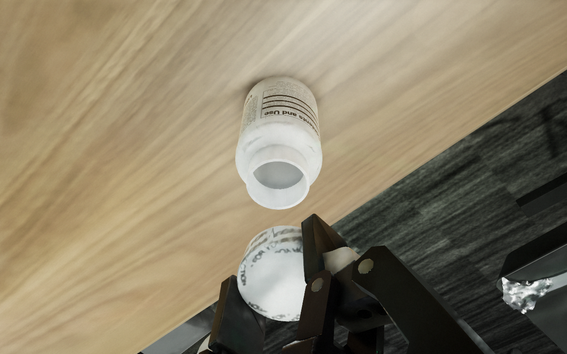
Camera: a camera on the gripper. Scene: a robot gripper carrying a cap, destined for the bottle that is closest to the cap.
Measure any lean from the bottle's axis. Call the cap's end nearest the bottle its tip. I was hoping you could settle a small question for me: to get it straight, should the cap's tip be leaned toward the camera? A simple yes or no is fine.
Yes

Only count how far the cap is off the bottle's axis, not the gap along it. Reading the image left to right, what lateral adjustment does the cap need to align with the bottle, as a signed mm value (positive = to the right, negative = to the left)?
-5.4 mm

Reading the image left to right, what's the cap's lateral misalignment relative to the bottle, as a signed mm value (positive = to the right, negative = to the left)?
+5.4 mm

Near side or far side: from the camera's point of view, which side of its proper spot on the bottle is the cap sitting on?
Far side

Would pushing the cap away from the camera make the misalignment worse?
Yes

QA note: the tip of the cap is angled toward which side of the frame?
Right

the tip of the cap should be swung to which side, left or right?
left

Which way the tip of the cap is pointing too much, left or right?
It points too much to the right.
